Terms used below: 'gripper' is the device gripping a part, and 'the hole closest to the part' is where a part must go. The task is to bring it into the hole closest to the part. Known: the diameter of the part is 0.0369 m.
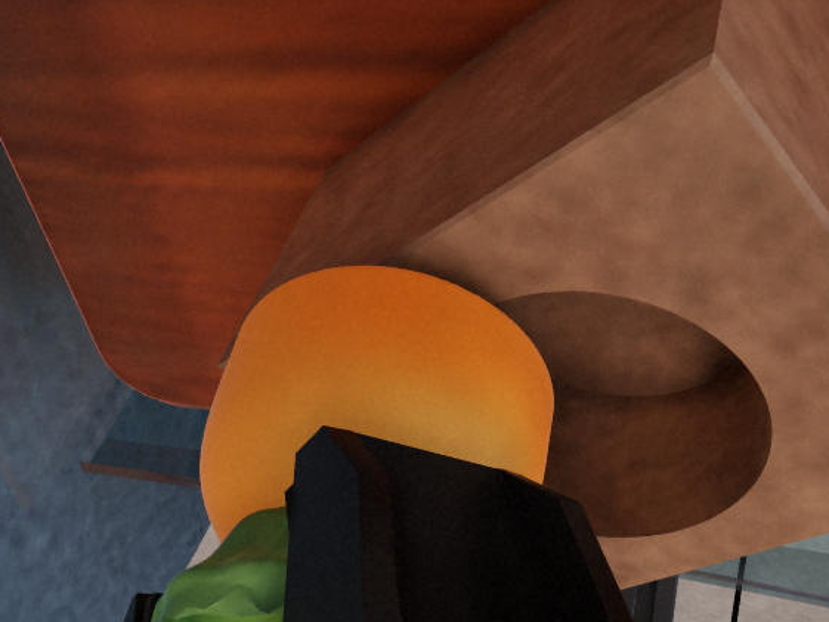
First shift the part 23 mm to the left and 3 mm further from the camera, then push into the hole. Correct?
No. That move goes the wrong way. Swing the part's tail end 5° to the left, pivoting on its leading end. Shift the part 23 mm to the right and 3 mm further from the camera. Then push it straight in.
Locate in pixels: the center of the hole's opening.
(587, 428)
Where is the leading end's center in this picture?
(394, 382)
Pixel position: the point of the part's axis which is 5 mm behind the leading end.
(386, 414)
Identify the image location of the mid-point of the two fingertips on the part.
(302, 538)
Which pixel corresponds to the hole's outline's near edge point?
(641, 301)
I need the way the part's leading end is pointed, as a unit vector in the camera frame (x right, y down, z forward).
[0.18, -0.75, 0.64]
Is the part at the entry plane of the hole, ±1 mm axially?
No
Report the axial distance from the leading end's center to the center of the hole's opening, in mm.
5 mm
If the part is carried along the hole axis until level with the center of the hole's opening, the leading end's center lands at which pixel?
(405, 353)
